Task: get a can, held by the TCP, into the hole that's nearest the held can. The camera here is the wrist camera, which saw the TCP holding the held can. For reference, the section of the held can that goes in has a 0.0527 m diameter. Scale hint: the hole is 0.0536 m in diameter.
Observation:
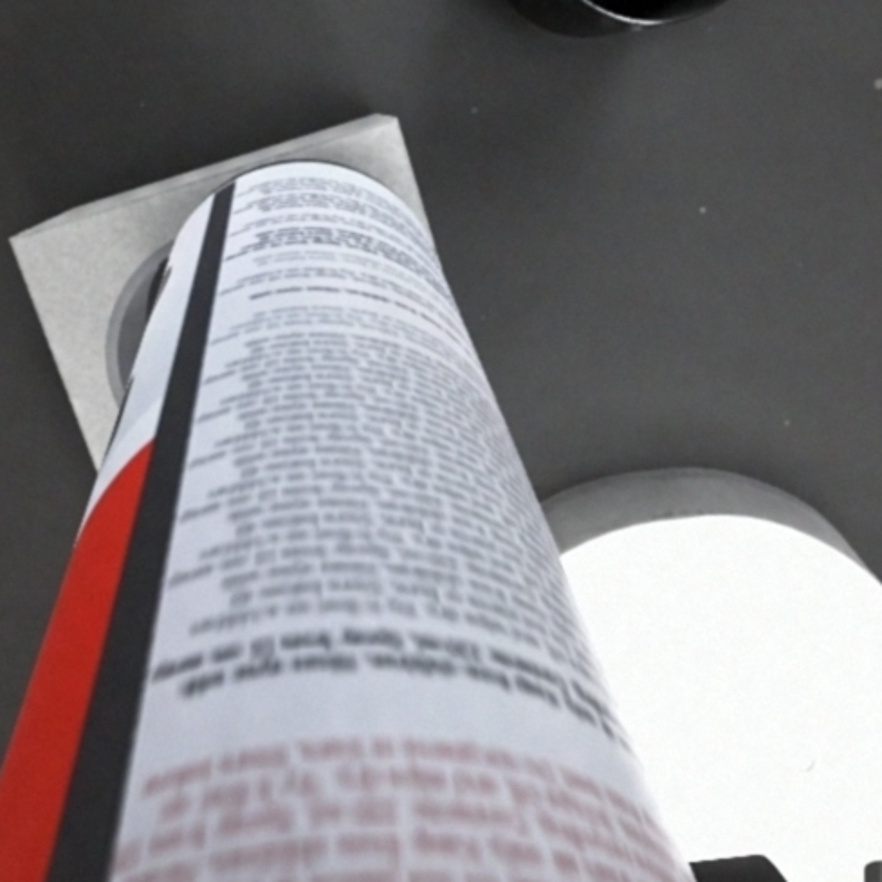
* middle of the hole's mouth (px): (242, 355)
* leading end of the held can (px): (302, 279)
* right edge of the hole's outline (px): (364, 371)
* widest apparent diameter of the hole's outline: 248 px
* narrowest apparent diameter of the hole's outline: 236 px
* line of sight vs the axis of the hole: 19.9 deg
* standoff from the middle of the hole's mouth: 10.5 mm
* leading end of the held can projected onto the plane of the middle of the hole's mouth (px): (302, 268)
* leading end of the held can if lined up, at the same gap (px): (238, 373)
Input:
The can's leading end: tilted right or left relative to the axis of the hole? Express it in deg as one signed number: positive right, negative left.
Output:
-3.2
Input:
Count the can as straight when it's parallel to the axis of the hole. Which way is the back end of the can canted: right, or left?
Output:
It's canted right.
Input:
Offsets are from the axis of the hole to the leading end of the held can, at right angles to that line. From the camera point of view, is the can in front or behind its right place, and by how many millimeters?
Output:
In front, 21.0 mm
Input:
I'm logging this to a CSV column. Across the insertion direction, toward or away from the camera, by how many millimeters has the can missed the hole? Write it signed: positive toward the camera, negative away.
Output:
21.0
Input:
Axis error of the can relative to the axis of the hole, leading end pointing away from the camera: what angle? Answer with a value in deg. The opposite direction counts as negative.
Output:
-14.2
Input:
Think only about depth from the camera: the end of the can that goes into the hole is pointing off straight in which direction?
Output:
Toward the camera
